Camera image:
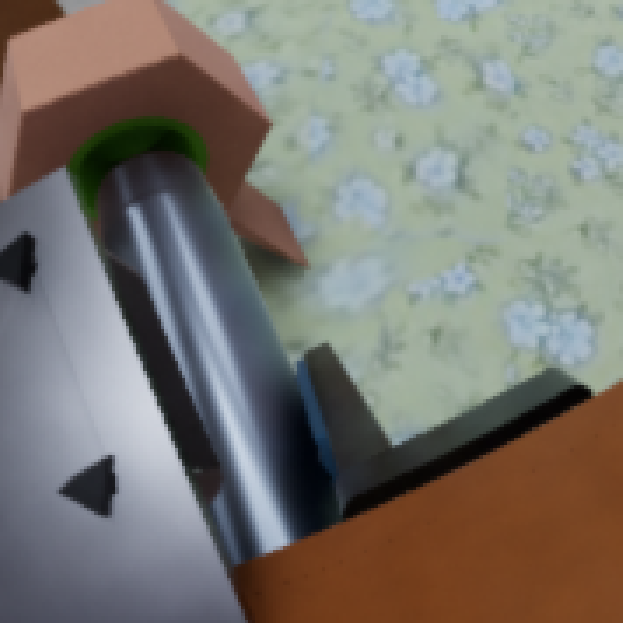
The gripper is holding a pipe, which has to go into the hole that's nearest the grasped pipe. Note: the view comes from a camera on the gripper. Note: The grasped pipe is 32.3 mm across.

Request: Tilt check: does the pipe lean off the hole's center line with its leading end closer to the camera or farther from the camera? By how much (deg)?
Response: Farther, 2 deg
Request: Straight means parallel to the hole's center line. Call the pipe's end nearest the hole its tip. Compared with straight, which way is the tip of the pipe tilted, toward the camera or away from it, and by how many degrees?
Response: Away from the camera, 2°
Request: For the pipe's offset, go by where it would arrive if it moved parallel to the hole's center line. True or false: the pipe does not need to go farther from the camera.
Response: False
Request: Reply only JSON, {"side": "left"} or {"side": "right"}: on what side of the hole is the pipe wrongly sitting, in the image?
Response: {"side": "right"}
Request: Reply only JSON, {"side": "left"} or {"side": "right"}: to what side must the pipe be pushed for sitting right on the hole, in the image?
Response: {"side": "left"}
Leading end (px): (149, 189)
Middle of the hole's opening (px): (137, 173)
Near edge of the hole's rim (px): (122, 130)
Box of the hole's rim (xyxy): [75, 125, 197, 215]
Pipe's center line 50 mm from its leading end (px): (204, 343)
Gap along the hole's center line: 13.1 mm
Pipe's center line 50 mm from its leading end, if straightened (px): (203, 347)
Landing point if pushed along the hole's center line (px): (137, 157)
